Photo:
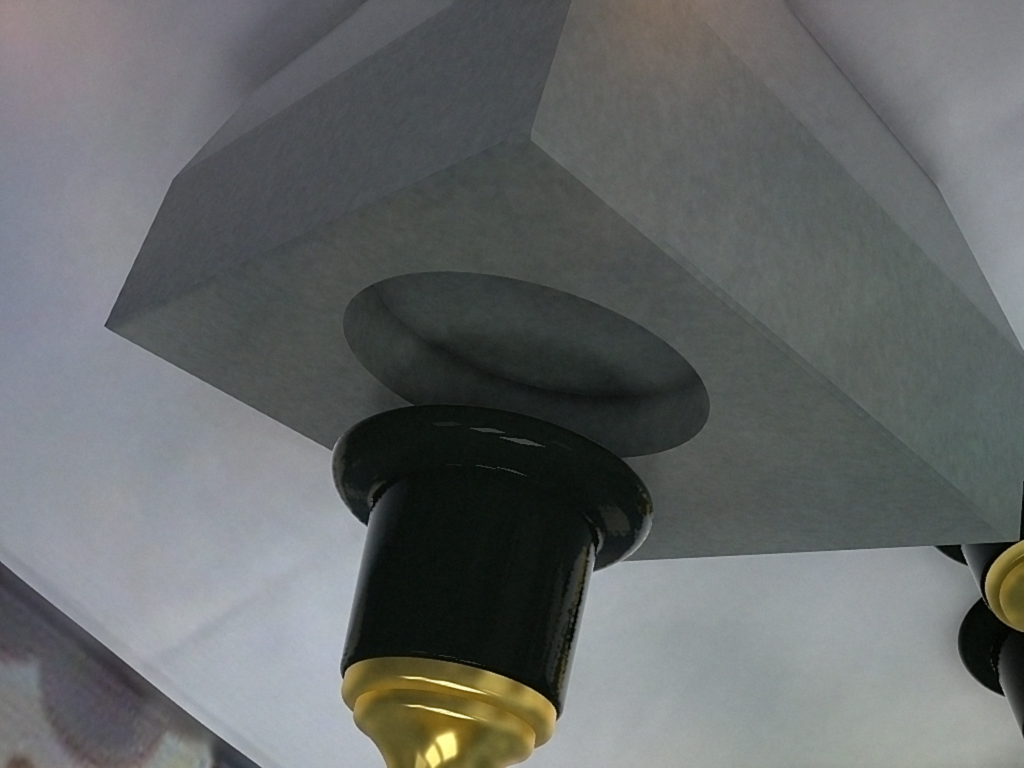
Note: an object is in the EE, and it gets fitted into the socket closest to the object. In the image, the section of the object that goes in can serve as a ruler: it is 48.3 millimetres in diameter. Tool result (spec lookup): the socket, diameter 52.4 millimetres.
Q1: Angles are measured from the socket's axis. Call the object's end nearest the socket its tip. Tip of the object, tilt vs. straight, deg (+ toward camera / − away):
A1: -8°

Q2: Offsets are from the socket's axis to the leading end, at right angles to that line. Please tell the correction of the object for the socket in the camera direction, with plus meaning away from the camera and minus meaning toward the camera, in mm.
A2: -17 mm

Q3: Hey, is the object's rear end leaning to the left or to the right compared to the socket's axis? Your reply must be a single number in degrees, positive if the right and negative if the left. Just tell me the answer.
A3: 4
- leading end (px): (491, 492)
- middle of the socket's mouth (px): (522, 376)
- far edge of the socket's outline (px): (504, 442)
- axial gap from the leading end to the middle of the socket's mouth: 12 mm
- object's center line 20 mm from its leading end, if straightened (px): (455, 621)
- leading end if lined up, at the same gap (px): (501, 453)
